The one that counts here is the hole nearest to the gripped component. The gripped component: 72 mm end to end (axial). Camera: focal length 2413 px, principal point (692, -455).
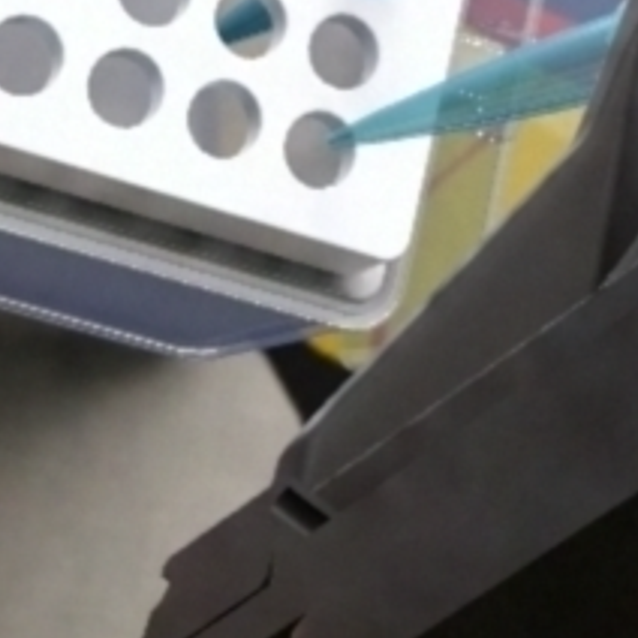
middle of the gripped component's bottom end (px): (331, 141)
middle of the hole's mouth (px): (320, 150)
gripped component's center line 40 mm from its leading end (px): (564, 71)
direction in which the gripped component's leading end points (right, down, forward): [-0.62, 0.33, 0.71]
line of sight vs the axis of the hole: 25°
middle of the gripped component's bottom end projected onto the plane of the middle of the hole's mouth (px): (320, 146)
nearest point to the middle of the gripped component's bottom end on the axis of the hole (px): (331, 145)
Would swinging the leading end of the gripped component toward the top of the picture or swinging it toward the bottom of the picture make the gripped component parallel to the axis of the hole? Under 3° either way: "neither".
down
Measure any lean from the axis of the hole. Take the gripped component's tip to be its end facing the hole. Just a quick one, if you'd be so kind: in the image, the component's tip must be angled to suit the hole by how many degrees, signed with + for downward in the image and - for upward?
+4°
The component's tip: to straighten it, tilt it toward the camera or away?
Away, by 7°.
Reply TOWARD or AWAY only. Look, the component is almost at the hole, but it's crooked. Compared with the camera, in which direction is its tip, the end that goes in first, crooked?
TOWARD
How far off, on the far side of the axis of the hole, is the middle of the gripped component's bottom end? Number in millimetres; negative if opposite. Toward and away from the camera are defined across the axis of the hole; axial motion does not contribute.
0.2
